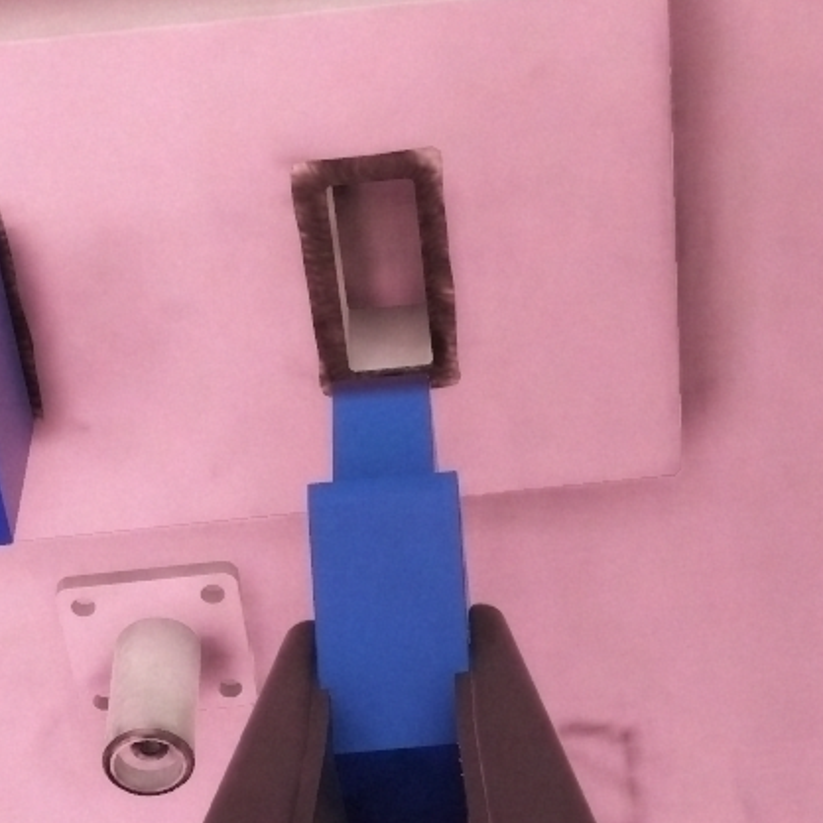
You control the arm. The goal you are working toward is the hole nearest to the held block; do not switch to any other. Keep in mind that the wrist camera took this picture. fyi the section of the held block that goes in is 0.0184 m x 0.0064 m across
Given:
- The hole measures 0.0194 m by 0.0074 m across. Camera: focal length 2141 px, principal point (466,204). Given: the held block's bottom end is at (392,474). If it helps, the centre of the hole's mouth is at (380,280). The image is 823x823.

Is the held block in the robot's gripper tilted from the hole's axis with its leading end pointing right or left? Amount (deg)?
right, 1°
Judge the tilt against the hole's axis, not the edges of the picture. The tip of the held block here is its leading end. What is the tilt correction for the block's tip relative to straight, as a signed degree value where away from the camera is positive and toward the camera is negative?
+7°
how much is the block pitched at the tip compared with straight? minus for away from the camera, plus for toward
+7°
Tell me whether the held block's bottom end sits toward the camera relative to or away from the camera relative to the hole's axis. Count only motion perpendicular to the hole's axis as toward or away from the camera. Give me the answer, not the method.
toward
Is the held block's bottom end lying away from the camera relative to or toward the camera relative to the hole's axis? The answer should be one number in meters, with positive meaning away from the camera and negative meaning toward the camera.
-0.006
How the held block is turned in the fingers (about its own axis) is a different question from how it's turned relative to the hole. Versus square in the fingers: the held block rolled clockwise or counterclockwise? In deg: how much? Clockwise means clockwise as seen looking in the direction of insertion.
clockwise, 1°
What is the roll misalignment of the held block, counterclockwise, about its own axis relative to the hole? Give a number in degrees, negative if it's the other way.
0
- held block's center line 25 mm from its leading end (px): (404,777)
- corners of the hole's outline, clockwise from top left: (323,185), (414,176), (434,369), (348,378)
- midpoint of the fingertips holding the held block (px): (411,694)
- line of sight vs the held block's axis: 46°
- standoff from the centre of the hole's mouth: 0.033 m
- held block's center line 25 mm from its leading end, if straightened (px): (406,740)
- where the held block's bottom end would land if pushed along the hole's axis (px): (378,219)
